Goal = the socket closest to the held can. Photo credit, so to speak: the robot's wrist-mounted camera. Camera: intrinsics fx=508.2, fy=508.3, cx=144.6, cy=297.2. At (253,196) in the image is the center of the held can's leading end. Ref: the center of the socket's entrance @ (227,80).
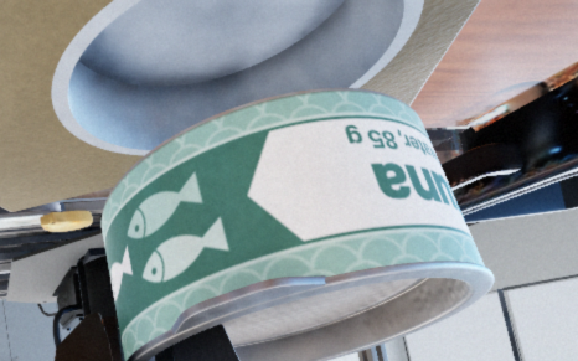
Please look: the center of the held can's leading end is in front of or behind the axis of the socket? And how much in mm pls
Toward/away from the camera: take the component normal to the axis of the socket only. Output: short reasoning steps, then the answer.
Leading end at (253,196), socket at (227,80)
Gap along the axis ≈ 25.9 mm
Pushed straight in, it lands at (228,80)
Its miss has a component of 0.4 px away from the viewer
Scale that way ≈ 2.28 px/mm
Offset = 0.4 / 2.28 = 0.2 mm
Answer: 0.2 mm behind
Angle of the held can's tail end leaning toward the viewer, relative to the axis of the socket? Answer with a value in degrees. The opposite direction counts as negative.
12
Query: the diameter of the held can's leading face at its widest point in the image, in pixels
334
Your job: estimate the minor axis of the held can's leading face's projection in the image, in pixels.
154
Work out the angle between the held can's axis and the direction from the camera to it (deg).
63
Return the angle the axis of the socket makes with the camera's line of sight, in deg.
63
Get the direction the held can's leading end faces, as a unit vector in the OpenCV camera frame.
[-0.19, -0.92, 0.33]
